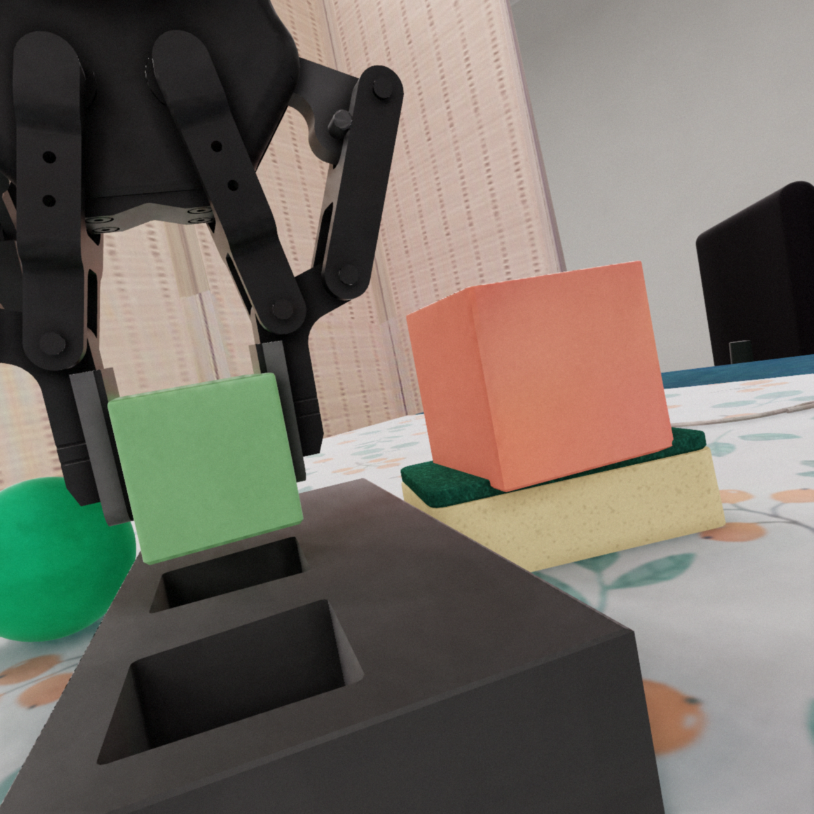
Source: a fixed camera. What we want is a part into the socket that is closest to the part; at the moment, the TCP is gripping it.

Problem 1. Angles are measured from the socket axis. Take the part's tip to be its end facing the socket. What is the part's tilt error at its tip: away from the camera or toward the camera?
The tip is off by 3° away from the camera.
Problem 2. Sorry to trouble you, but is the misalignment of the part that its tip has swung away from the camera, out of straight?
Yes
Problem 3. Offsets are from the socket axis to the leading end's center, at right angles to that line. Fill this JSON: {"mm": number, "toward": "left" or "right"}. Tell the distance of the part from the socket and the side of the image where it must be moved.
{"mm": 0.7, "toward": "right"}
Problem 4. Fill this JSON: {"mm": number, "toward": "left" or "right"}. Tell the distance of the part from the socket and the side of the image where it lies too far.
{"mm": 0.7, "toward": "left"}
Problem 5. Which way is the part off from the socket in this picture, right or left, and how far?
Left, 0.7 mm
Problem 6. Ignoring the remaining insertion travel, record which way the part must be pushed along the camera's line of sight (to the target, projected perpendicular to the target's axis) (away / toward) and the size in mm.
Away, 1.6 mm
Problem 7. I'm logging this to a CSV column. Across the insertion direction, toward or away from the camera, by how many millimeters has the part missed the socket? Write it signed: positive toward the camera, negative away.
1.6
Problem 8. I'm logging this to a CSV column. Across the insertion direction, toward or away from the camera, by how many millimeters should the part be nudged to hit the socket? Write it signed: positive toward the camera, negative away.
-1.6
